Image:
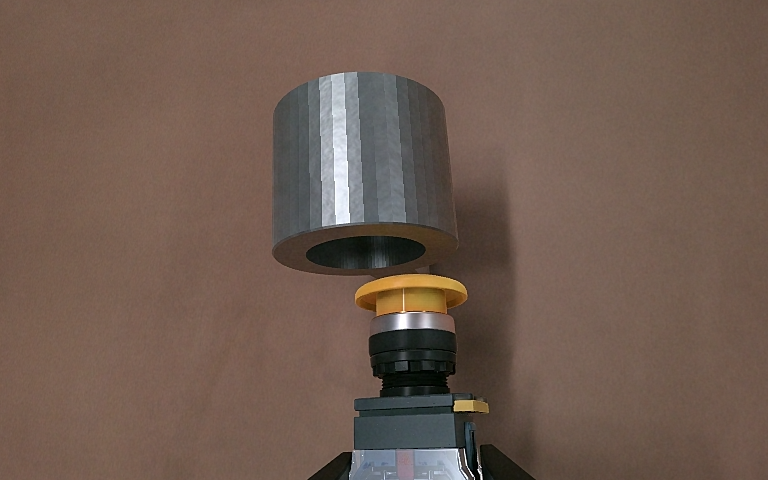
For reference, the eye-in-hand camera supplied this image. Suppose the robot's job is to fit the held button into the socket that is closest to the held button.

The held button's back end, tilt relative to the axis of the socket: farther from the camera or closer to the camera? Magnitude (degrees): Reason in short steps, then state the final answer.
If it were straight, the held button would be seen about 78° from end-on
It's seen about 74° from end-on
Its back end leans 78 - 74 = 4° closer to the camera, so its leading end points farther from the camera
Final answer: Closer, 4 deg
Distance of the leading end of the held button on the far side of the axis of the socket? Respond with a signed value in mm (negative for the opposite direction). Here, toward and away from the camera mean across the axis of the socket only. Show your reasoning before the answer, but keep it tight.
Leading end at (410, 284), socket at (366, 254)
Gap along the axis ≈ 10.9 mm
Pushed straight in, it lands at (408, 254)
Its miss has a component of 3.2 px farther from the camera
Scale that way ≈ 0.76 px/mm
Offset = 3.2 / 0.76 = 4.2 mm
Final answer: 4.2
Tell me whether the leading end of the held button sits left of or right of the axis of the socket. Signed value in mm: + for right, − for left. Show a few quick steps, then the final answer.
Leading end at (410, 284), socket at (366, 254)
Gap along the axis ≈ 10.9 mm
Pushed straight in, it lands at (408, 254)
Its miss has a component of 42.1 px right
Scale that way ≈ 2.81 px/mm
Offset = 42.1 / 2.81 = 15.0 mm
Final answer: 15.0
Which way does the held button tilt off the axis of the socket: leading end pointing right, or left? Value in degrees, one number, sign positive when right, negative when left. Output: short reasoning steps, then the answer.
Leading end at (410, 284)
50 mm back along its center line: (417, 435)
If it were straight, that would be at (421, 435)
The difference has a component of 4.4 px left
At about 3.11 px/mm, that's 4.4 / 3.11 = 1.4 mm
Its back end leans asin(1.4 / 50) = 2° that way, so its leading end points right
Final answer: 2
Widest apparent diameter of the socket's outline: 120 px
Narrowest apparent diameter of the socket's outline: 33 px
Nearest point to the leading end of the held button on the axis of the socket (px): (367, 284)
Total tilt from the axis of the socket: 4 deg
